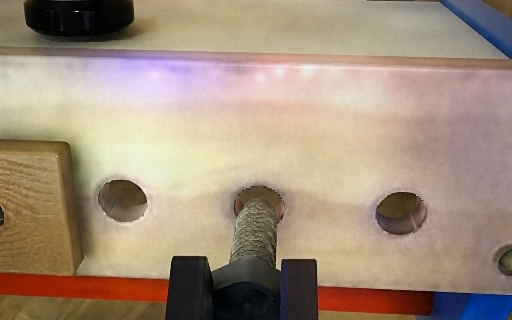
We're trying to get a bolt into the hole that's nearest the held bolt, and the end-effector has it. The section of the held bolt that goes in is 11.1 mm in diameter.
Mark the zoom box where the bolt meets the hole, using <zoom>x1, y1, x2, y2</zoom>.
<zoom>180, 120, 360, 300</zoom>
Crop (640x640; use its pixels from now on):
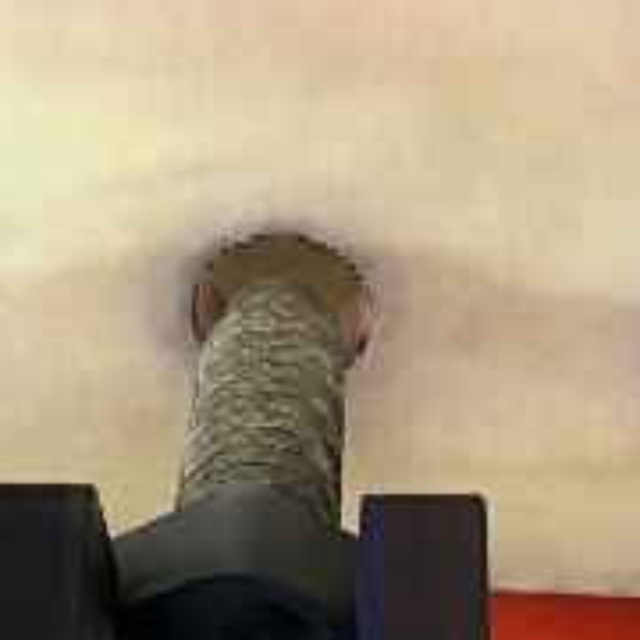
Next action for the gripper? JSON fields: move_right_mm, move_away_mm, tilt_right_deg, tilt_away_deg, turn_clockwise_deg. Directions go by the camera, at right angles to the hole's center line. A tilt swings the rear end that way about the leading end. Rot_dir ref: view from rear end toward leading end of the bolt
{"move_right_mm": 0.2, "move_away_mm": 0.4, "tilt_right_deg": -1, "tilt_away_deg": 2, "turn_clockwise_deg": 0}
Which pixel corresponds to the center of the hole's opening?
(281, 313)
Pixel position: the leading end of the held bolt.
(278, 319)
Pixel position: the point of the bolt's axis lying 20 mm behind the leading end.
(265, 443)
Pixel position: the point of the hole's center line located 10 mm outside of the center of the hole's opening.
(274, 375)
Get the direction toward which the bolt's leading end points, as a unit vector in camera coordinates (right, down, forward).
[0.05, -0.37, 0.93]
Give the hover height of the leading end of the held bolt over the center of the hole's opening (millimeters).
1.8
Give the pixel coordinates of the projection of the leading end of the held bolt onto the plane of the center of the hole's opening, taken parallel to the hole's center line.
(279, 308)
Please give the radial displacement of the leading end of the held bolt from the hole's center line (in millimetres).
0.5
